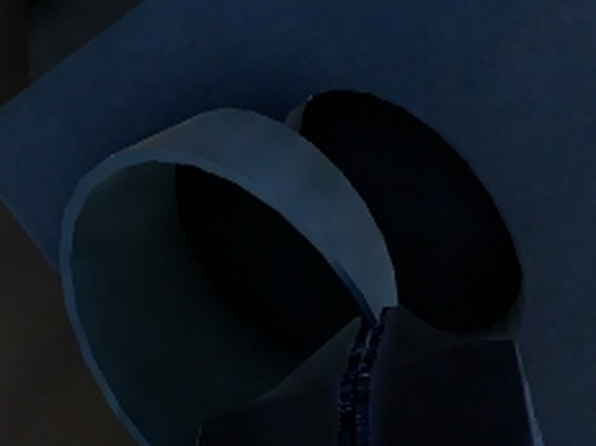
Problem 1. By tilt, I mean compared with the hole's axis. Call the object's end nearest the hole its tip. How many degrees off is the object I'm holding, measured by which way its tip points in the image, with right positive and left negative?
-2°
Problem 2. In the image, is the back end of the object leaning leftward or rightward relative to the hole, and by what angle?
Rightward, 2°
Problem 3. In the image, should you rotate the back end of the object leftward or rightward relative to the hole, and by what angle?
Leftward, 2°
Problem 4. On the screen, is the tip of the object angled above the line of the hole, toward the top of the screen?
Yes
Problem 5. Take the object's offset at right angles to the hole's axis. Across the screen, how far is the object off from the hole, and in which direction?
13.1 mm to the left
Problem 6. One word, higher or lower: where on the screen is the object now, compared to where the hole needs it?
higher
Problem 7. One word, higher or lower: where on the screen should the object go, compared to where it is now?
lower
